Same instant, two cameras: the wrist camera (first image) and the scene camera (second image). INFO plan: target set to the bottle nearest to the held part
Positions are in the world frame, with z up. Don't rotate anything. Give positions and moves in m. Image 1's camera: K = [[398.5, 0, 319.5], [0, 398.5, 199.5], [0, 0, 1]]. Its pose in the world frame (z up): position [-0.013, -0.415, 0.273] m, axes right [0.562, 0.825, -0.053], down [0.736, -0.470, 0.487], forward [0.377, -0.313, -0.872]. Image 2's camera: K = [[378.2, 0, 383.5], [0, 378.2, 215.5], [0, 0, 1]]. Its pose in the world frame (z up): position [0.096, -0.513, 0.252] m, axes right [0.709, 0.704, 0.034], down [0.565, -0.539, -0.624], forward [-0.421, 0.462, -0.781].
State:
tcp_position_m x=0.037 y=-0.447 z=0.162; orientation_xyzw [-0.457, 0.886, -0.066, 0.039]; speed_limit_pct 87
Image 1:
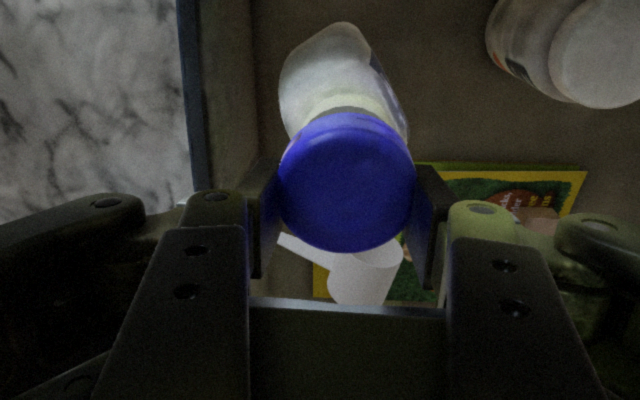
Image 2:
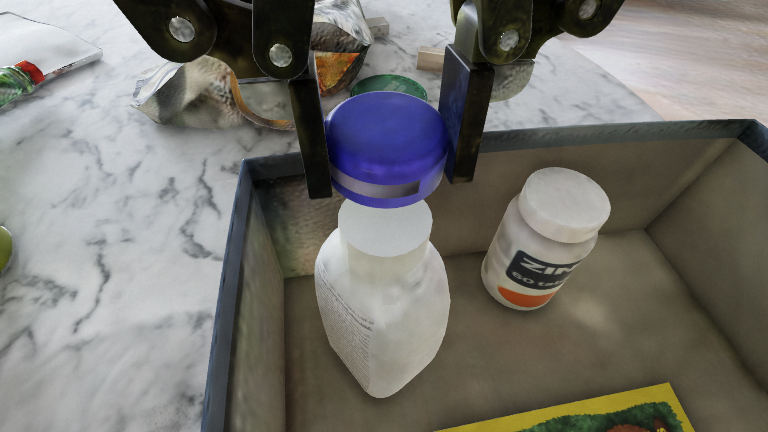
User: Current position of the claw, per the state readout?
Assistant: x=0.037 y=-0.447 z=0.162

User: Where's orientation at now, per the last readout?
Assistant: [-0.457, 0.886, -0.066, 0.039]

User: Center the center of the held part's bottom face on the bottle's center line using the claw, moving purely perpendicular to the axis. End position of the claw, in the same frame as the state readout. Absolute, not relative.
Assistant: x=0.040 y=-0.449 z=0.162
